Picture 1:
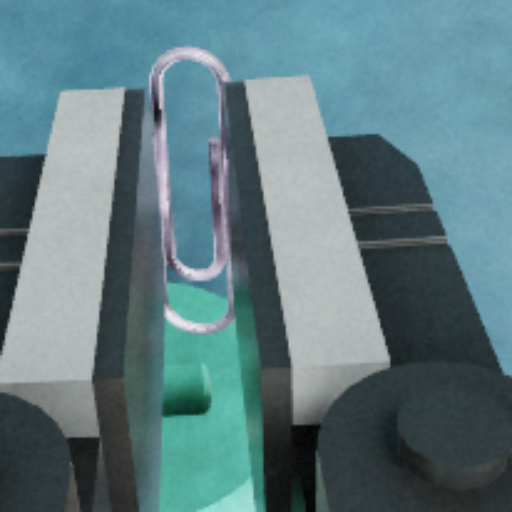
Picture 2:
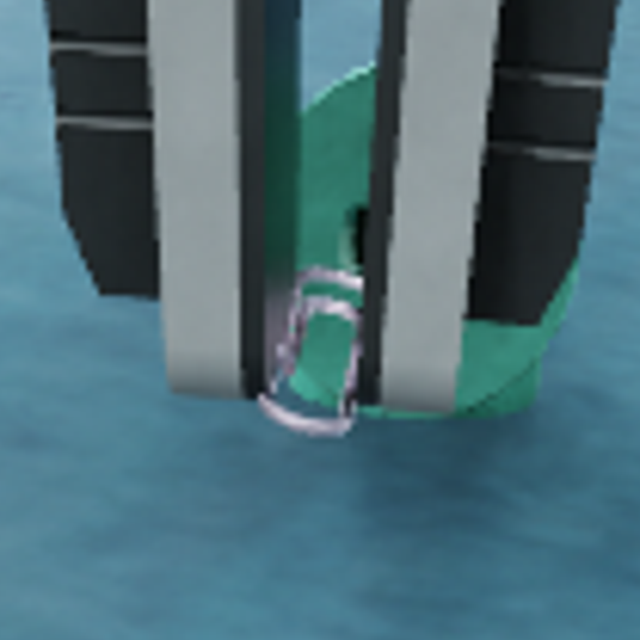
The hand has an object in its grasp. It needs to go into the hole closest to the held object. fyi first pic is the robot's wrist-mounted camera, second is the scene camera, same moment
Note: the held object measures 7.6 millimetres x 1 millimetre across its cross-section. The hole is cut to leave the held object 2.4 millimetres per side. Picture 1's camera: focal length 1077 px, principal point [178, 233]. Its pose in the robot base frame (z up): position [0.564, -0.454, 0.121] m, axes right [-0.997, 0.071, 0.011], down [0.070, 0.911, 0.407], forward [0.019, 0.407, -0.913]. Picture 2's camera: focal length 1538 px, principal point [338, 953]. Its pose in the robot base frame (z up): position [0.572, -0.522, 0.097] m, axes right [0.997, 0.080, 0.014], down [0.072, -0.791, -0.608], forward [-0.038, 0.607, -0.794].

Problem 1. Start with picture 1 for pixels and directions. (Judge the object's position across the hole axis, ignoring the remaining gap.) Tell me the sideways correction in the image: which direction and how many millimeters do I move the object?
Left, 5.6 mm
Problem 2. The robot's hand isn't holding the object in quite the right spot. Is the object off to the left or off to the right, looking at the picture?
It's off to the right.
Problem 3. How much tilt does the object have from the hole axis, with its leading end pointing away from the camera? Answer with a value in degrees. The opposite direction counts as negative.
-16
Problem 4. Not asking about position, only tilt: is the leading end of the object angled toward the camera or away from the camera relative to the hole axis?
toward
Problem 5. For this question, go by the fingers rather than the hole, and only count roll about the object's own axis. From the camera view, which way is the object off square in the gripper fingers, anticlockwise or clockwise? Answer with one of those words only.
clockwise
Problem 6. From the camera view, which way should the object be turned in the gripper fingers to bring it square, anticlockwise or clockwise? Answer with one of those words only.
anticlockwise
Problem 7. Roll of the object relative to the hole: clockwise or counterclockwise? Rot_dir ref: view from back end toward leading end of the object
clockwise
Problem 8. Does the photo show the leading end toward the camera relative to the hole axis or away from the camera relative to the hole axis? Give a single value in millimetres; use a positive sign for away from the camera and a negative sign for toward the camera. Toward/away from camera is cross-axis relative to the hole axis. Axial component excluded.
+1.7
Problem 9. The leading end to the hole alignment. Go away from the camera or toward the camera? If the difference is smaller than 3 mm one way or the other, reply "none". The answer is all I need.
none
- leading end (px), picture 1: [200, 333]
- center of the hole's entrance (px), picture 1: [147, 391]
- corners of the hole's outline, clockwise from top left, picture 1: [84, 370], [209, 362], [213, 413], [83, 422]
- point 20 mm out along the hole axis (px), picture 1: [127, 261]
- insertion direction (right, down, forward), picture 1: [0.06, 0.65, 0.76]
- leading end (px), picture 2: [343, 275]
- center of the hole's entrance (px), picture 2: [415, 247]
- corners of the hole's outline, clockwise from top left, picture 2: [342, 204], [493, 213], [486, 290], [339, 281]
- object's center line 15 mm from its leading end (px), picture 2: [326, 348]
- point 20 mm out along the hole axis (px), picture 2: [409, 261]
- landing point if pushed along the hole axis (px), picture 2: [348, 270]
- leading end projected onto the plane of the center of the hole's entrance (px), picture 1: [203, 370]
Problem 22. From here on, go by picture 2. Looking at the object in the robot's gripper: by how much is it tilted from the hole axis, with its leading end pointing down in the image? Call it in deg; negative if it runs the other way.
-16
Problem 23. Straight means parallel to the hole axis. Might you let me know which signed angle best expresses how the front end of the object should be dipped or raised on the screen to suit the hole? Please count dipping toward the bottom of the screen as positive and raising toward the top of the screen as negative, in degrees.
+16°
